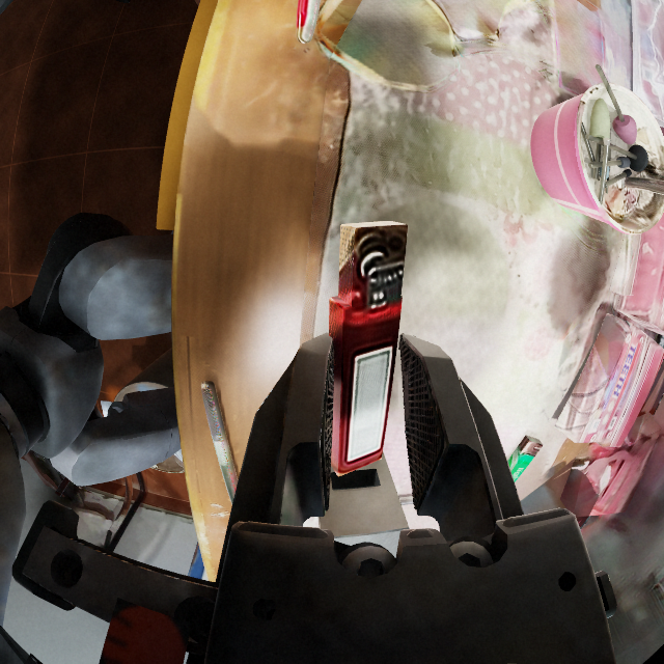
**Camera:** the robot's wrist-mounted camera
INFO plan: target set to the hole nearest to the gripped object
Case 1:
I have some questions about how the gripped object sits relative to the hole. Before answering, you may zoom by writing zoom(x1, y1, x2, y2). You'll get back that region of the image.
zoom(240, 290, 470, 520)
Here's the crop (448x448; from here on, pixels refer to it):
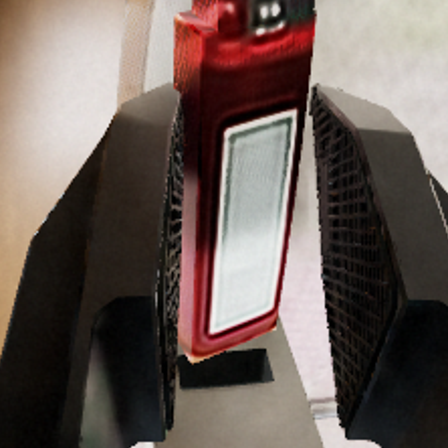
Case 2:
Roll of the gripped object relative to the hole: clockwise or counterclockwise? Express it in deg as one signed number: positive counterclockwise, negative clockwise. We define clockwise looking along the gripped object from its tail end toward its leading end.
+19
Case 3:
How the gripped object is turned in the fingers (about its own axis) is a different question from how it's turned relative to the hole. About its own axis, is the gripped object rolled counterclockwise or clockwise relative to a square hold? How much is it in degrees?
counterclockwise, 27°
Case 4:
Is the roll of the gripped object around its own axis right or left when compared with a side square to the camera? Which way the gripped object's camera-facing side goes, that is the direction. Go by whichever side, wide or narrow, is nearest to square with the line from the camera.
right
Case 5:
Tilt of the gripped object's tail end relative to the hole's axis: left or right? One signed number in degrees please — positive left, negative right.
-1
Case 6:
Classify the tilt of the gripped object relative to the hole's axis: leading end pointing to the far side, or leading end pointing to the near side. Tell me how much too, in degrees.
far side, 6°
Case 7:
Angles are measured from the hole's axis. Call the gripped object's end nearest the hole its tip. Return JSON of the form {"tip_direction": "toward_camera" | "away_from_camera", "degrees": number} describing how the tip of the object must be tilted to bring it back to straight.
{"tip_direction": "toward_camera", "degrees": 6}
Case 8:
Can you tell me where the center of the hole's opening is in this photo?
(224,368)
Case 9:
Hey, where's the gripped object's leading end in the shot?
(223,333)
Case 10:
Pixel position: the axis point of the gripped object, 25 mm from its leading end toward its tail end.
(229,238)
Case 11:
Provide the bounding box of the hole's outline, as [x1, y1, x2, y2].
[175, 347, 275, 390]
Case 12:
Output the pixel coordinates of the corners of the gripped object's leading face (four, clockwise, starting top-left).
(170,331), (252,303), (277,333), (191,366)
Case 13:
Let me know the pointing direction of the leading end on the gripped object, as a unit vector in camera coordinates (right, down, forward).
[0.00, 0.90, 0.44]
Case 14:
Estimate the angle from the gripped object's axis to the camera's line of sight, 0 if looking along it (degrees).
41°
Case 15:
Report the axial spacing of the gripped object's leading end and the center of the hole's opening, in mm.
10.8 mm
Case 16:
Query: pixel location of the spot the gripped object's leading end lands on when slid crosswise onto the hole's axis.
(226,331)
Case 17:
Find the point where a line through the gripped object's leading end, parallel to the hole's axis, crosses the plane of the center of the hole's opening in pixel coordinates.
(222,370)
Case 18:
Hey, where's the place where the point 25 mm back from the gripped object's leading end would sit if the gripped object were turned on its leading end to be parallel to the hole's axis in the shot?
(228,230)
